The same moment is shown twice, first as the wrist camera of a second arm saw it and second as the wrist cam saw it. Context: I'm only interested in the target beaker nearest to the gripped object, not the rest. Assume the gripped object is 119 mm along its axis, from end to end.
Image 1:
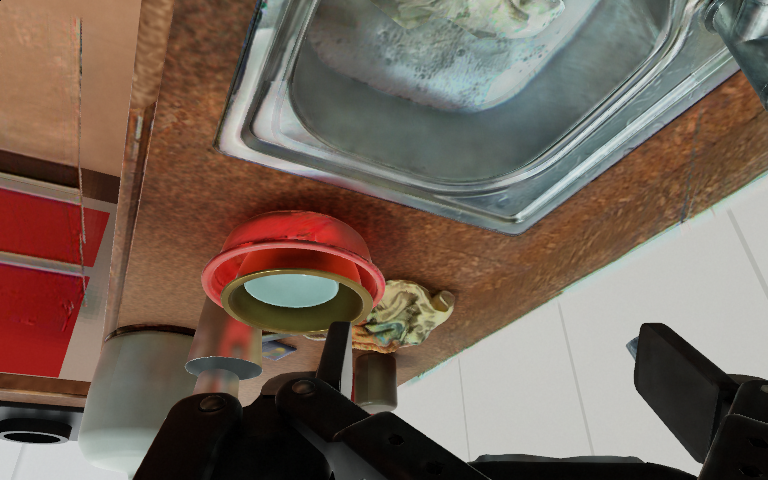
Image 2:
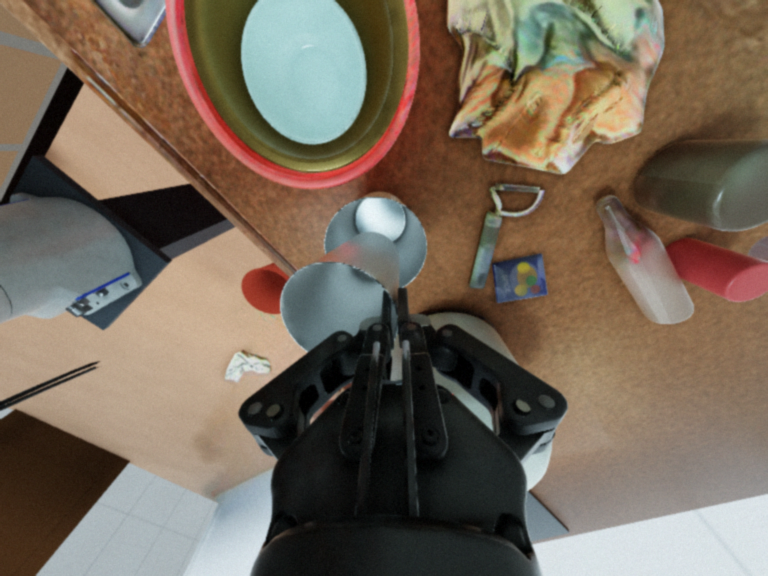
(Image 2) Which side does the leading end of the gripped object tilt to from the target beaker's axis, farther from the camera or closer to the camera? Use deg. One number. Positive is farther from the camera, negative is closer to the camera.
1
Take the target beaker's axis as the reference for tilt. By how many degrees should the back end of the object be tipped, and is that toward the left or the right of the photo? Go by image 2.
8°, toward the right.
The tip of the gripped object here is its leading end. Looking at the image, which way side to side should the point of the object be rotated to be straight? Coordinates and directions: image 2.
Left
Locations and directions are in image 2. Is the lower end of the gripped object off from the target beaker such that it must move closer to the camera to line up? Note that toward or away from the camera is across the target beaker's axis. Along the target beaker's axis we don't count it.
yes
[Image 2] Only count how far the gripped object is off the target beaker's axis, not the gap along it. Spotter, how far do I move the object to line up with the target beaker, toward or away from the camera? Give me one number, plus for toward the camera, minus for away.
+5.1 mm
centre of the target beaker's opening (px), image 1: (224, 369)
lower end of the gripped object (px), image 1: (219, 376)
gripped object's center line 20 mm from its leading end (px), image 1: (217, 389)
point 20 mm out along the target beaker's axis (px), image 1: (222, 382)
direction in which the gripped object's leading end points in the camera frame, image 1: [-0.01, -0.77, 0.64]
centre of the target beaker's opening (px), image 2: (375, 250)
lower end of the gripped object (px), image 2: (372, 258)
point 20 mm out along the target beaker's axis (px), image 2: (374, 257)
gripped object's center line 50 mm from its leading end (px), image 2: (362, 276)
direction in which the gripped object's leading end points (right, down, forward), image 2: [0.15, -0.44, 0.89]
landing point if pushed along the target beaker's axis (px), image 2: (373, 254)
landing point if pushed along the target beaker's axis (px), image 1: (220, 369)
